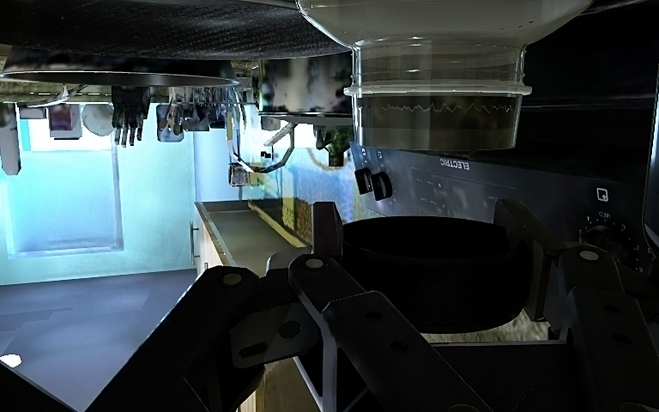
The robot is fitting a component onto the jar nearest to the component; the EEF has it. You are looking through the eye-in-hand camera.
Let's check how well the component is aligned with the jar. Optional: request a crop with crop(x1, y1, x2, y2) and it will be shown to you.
crop(250, 50, 580, 380)
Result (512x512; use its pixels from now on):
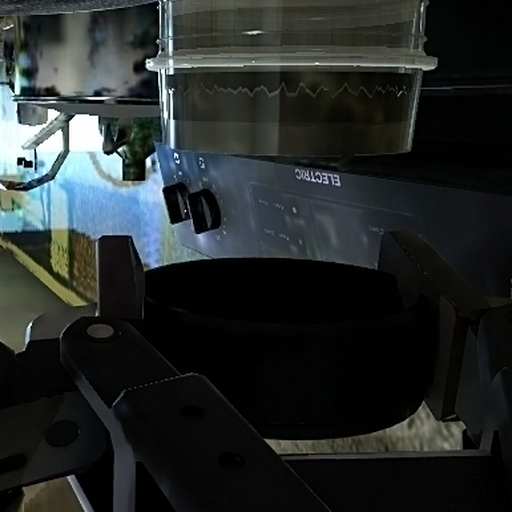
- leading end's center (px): (274, 284)
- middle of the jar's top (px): (283, 147)
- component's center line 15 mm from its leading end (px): (272, 362)
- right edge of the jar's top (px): (411, 149)
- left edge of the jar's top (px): (162, 145)
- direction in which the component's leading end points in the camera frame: [0.00, -0.98, -0.17]
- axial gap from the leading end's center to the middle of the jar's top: 24.5 mm
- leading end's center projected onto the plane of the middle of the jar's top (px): (279, 152)
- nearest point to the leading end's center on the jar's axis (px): (279, 266)

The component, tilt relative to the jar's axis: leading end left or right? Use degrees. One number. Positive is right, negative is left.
-0.2

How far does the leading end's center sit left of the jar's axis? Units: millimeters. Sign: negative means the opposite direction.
0.8

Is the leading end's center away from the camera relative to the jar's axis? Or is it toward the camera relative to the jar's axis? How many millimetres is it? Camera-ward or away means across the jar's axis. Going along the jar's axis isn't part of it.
Unclear from this view: somewhere between 20.0 mm toward and 1.0 mm toward. A closer look or another angle would help.

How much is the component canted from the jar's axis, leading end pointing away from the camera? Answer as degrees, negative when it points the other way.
0.1
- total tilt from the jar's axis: 0.3°
